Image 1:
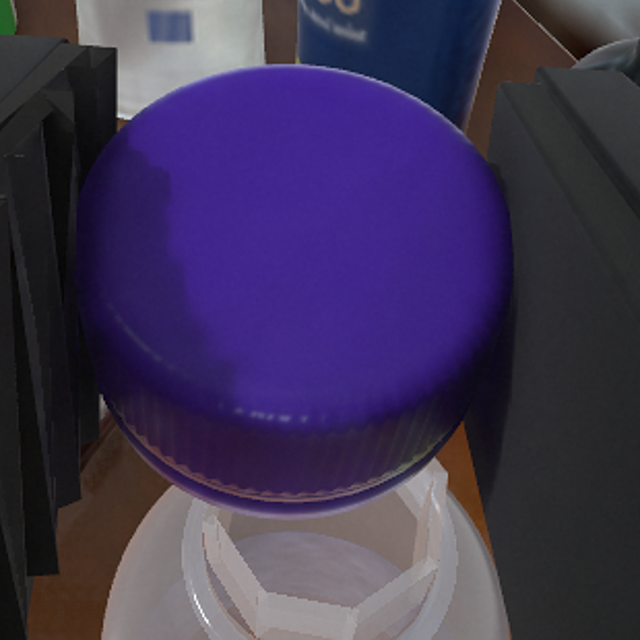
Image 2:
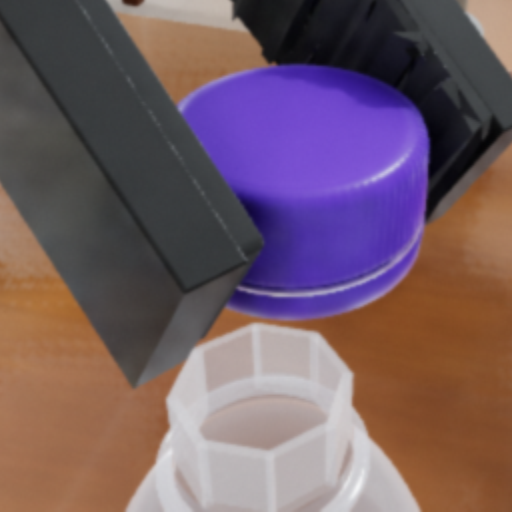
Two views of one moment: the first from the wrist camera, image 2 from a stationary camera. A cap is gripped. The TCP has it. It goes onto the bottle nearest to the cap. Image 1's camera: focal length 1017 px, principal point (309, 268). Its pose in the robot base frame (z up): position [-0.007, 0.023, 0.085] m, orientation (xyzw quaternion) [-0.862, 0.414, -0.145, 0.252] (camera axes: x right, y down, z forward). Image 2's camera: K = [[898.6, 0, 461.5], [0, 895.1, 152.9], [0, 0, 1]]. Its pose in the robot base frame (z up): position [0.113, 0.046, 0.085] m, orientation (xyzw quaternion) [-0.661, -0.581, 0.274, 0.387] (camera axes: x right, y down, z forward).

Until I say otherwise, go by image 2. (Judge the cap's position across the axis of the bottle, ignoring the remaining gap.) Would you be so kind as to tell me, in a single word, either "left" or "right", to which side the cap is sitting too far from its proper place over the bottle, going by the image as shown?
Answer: right

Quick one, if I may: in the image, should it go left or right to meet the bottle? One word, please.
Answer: left

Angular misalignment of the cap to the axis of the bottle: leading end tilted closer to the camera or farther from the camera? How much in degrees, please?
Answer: 0 deg

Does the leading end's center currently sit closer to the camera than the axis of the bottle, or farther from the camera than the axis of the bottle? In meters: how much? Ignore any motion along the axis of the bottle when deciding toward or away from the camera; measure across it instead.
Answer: 0.000 m

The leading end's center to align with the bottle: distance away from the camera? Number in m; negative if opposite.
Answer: 0.000

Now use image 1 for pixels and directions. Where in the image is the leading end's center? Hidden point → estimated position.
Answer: (287, 339)

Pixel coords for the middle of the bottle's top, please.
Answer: (326, 497)

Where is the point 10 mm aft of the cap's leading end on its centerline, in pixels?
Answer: (292, 269)

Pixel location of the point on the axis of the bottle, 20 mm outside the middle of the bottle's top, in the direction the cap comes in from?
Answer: (340, 408)

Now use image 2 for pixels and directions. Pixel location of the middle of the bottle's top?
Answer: (262, 384)

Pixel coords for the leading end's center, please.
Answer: (300, 234)

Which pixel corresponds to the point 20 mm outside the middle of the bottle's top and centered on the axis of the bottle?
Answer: (256, 275)

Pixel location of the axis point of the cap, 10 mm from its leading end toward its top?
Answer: (298, 168)

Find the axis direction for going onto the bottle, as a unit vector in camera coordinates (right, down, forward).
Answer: [-0.09, 0.83, 0.55]

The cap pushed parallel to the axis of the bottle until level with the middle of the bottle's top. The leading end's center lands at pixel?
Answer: (302, 379)

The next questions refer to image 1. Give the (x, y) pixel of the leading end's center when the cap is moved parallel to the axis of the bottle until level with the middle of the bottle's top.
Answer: (281, 467)
